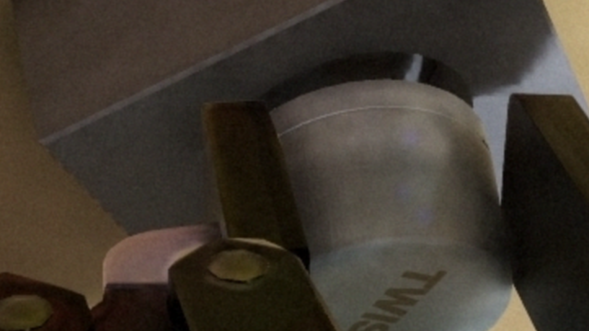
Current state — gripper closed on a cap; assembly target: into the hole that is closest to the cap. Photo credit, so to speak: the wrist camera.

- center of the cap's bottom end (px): [357, 161]
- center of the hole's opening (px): [346, 141]
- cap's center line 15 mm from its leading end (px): [377, 262]
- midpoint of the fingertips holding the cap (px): [380, 177]
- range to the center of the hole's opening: 18.9 cm
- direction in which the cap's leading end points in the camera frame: [-0.08, -0.73, 0.68]
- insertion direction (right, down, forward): [-0.21, -0.69, 0.69]
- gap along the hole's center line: 4.0 mm
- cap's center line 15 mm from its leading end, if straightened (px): [394, 258]
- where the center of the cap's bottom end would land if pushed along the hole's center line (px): [348, 136]

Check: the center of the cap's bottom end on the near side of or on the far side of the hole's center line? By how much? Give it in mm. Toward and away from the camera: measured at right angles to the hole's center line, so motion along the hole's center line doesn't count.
0.7 mm to the near side

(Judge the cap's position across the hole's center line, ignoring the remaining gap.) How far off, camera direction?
0.7 mm too close to the camera.

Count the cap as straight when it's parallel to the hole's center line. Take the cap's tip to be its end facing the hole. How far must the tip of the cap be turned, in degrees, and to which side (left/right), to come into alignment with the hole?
8 degrees, left

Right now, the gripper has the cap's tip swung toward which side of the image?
Right
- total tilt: 8°
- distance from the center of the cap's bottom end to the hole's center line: 0.8 mm
